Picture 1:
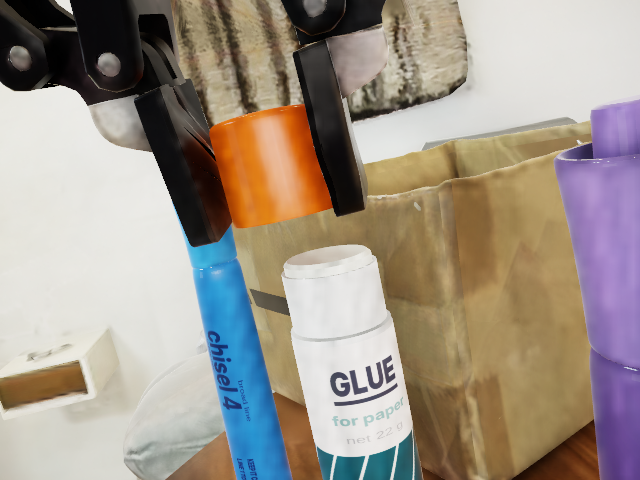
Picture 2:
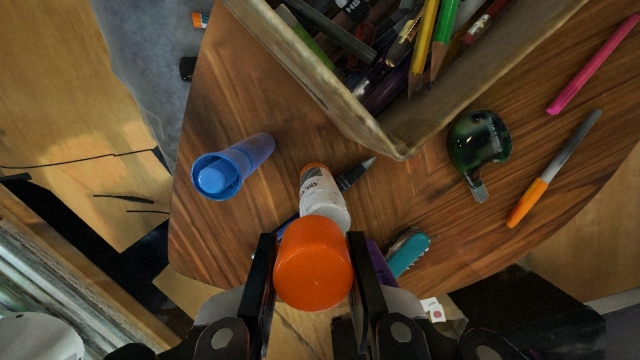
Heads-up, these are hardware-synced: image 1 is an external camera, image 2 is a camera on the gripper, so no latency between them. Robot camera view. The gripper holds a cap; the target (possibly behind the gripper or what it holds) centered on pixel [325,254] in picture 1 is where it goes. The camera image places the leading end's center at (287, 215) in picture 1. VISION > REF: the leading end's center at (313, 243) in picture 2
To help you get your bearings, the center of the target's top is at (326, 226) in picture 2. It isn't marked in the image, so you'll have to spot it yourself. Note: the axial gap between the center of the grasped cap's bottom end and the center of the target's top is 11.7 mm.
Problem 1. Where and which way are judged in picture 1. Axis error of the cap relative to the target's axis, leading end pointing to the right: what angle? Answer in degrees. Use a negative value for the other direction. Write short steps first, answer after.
Leading end at (287, 215)
20 mm back along its center line: (269, 136)
If it were straight, that would be at (271, 136)
The difference has a component of 2.2 px to the left
At about 4.06 px/mm, that's 2.2 / 4.06 = 0.5 mm
Its tail end leans asin(0.5 / 20) = 1° that way, so its leading end points to the right
So: 1
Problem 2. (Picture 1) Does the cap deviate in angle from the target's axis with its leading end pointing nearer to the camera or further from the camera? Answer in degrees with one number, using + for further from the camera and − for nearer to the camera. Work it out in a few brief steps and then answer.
If it were straight, the cap would be seen about 84° from end-on
It's seen about 86° from end-on
Its tail end leans 86 - 84 = 2° further from the camera, so its leading end points nearer to the camera
So: -2
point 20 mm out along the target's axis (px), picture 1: (310, 177)
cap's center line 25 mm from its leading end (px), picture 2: (315, 280)
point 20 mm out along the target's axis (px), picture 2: (332, 248)
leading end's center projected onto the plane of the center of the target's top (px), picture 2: (312, 231)
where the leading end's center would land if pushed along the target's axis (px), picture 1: (297, 260)
